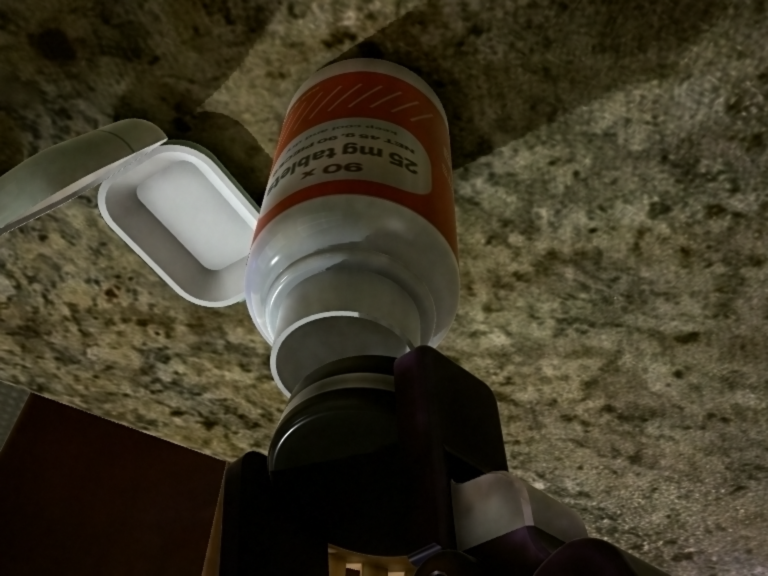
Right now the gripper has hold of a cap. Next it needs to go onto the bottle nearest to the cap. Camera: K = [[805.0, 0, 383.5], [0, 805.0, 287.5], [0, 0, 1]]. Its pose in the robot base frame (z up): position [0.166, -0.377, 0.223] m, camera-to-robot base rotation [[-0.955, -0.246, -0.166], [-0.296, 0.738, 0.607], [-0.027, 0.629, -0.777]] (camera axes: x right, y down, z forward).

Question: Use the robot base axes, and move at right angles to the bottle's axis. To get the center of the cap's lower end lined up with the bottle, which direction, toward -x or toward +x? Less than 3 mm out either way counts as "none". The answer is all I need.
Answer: +x
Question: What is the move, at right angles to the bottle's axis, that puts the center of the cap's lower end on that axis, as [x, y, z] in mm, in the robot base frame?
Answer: [9.0, -0.7, 0.0]
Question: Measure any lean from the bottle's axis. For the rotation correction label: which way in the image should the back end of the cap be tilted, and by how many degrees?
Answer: Right, 8.5°
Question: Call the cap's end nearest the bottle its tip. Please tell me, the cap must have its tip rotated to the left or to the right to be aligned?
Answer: To the left.
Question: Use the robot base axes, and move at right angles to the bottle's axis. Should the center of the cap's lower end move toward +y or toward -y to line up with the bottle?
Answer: -y
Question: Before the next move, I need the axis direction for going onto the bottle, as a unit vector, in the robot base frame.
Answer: [0.00, 0.00, -1.00]
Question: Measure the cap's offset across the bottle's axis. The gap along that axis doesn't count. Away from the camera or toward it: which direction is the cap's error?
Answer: Away from the camera.
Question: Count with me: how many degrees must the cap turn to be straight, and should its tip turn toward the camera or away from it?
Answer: 6.1 degrees, toward the camera.
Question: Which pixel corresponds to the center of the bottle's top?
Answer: [345, 368]
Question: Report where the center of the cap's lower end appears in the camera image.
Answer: [383, 434]
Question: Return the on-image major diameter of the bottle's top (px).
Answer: 151
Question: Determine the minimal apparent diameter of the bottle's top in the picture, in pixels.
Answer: 107
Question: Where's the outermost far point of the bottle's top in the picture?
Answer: [343, 419]
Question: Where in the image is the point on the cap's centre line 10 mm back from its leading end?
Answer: [374, 470]
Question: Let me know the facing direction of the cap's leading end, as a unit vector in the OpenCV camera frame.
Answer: [0.17, -0.53, 0.83]
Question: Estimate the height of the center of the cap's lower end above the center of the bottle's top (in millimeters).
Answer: 15
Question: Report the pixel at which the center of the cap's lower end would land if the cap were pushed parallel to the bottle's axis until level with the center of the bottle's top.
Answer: [385, 380]
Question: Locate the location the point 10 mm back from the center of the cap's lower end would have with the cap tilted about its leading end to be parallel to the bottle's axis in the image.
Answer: [382, 475]
